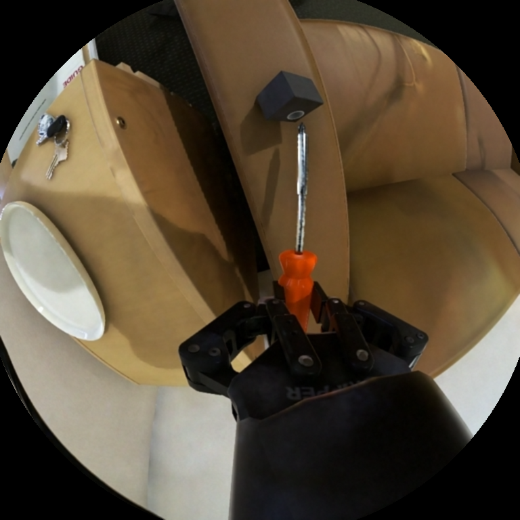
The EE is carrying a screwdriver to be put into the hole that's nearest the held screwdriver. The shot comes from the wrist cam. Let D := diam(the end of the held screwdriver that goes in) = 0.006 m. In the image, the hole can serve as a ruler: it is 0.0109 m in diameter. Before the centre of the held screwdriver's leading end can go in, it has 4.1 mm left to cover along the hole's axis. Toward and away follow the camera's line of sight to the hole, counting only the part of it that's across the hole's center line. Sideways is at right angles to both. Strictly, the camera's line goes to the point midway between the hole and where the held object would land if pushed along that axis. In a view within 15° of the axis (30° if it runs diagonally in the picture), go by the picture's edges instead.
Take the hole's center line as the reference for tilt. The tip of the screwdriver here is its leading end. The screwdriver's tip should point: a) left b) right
a
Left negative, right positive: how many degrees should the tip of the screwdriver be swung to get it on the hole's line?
-20°
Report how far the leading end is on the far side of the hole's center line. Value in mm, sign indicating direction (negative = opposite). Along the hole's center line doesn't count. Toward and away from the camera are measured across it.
7.3
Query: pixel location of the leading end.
x=302, y=122
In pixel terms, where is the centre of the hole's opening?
x=295, y=115
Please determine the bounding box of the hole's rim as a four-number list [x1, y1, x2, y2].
[288, 111, 302, 118]
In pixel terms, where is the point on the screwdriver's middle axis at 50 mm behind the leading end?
x=302, y=184
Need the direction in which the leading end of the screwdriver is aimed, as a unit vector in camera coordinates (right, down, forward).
[0.01, -0.94, -0.33]
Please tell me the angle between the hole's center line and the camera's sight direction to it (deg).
66 degrees
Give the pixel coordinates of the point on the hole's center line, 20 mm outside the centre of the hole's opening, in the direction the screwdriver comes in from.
x=305, y=138
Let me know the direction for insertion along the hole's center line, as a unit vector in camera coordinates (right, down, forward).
[-0.32, -0.92, -0.23]
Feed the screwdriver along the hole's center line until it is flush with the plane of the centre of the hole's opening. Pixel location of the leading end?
x=300, y=117
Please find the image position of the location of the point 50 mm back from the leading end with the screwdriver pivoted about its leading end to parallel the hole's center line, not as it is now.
x=324, y=182
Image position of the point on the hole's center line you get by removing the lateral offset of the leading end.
x=297, y=119
